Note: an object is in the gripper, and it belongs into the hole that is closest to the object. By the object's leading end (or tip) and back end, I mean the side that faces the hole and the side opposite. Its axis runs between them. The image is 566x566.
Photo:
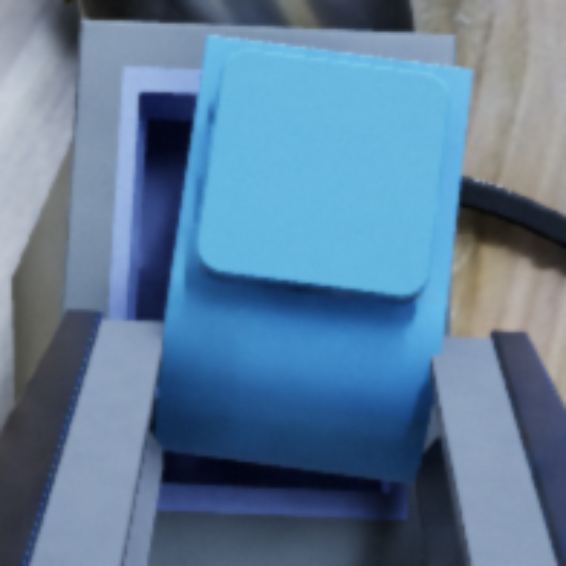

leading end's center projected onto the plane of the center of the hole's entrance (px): (308, 278)
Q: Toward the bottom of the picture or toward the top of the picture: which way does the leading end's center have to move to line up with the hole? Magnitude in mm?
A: down, 1 mm
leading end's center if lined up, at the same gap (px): (261, 286)
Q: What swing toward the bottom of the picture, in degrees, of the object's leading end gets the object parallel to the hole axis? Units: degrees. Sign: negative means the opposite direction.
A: -1
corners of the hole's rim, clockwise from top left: (139, 91), (400, 102), (390, 492), (116, 481)
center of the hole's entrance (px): (261, 287)
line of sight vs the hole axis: 8°
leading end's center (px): (308, 277)
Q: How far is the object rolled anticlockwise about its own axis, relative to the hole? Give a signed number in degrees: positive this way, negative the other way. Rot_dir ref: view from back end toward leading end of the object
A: -5
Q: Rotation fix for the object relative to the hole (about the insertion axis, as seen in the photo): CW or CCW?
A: CCW
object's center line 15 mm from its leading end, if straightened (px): (312, 258)
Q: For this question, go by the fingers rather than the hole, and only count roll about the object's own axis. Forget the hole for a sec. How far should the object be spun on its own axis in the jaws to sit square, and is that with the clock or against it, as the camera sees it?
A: 5 degrees against the clock
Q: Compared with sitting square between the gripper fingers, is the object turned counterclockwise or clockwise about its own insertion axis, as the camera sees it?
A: Clockwise
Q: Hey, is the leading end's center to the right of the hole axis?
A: yes
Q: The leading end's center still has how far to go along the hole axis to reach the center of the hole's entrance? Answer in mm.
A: Unclear when looking along the axis: about 0 to 16 mm. A look from the side would settle it.
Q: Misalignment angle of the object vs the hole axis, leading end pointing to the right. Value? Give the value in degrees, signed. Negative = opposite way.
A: 0
